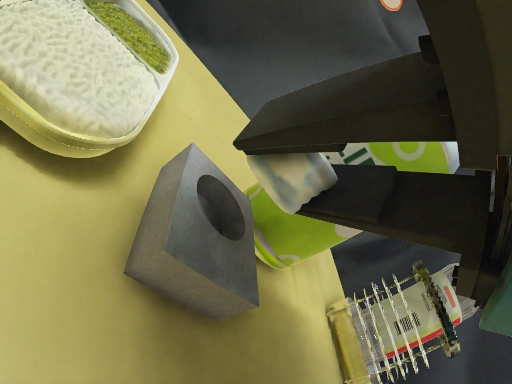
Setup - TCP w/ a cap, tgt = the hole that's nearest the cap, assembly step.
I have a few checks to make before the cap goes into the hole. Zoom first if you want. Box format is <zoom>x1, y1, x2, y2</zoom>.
<zoom>140, 110, 320, 290</zoom>
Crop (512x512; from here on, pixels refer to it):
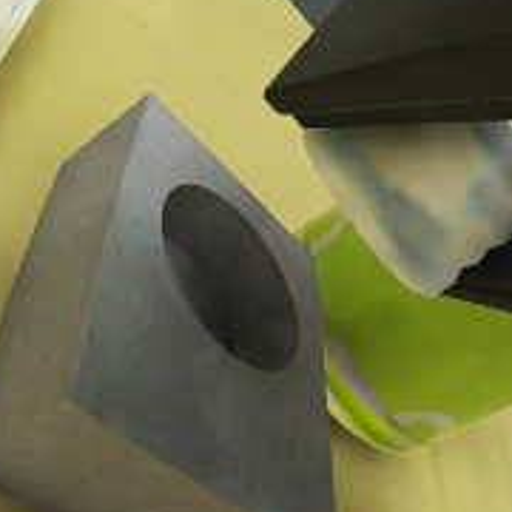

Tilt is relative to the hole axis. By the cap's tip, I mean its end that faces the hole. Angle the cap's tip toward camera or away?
away

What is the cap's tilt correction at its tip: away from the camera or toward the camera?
The tip needs 7° away from the camera.

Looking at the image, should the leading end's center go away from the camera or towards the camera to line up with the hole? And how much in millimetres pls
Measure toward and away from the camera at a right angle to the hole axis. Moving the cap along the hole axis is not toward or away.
3.6 mm away

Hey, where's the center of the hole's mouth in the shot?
[235, 275]

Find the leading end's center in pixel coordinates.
[363, 212]

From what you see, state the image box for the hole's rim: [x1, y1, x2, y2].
[161, 183, 299, 372]

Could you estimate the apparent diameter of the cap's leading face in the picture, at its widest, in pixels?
217

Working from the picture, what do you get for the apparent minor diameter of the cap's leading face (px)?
33

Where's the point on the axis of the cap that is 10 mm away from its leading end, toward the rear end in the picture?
[424, 168]

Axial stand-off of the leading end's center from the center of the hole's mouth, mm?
22.9 mm

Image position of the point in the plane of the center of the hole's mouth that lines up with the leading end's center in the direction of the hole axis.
[232, 291]

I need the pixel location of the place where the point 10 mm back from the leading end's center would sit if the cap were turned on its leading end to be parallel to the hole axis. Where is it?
[427, 174]
